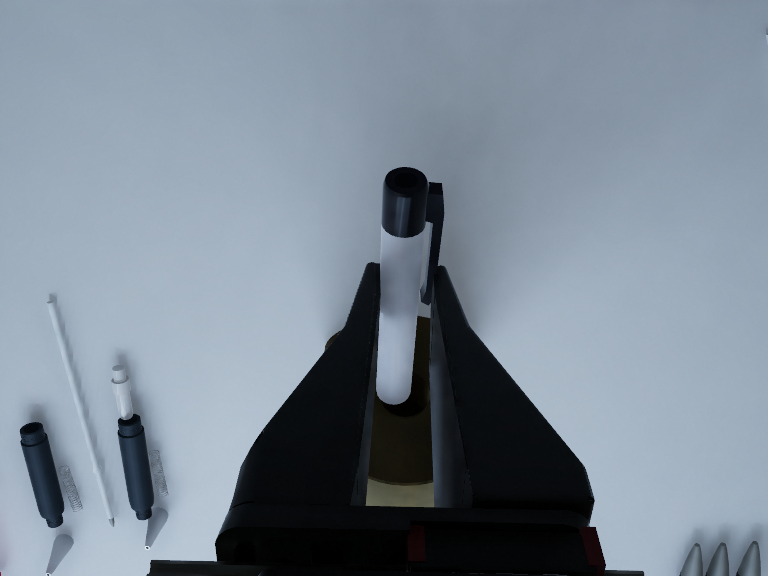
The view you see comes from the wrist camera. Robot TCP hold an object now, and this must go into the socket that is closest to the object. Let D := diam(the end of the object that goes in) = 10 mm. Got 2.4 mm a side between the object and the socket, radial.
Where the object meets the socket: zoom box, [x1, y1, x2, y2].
[300, 310, 460, 470]
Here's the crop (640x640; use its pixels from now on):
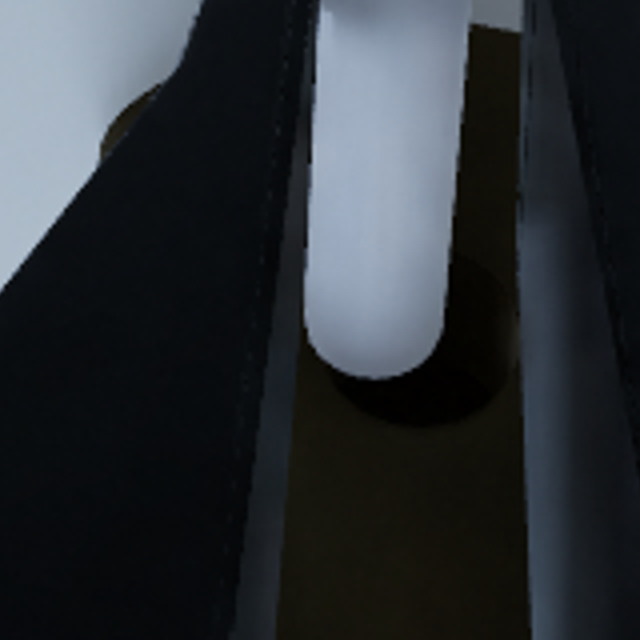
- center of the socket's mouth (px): [418, 334]
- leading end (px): [373, 322]
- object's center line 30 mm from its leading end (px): [390, 56]
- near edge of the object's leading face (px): [370, 380]
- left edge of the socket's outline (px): [316, 329]
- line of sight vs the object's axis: 35.2 degrees
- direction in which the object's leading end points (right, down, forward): [-0.03, 0.67, 0.74]
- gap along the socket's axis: 3 mm
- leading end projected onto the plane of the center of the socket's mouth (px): [372, 341]

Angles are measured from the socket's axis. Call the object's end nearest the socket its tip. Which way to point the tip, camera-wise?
Away from the camera.

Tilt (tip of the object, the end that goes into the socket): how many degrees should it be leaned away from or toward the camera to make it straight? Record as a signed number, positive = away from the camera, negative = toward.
7.9°

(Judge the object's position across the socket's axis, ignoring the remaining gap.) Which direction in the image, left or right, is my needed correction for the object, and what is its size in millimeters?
Right, 3 mm

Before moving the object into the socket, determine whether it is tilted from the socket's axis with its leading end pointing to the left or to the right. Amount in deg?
left, 0.8 degrees
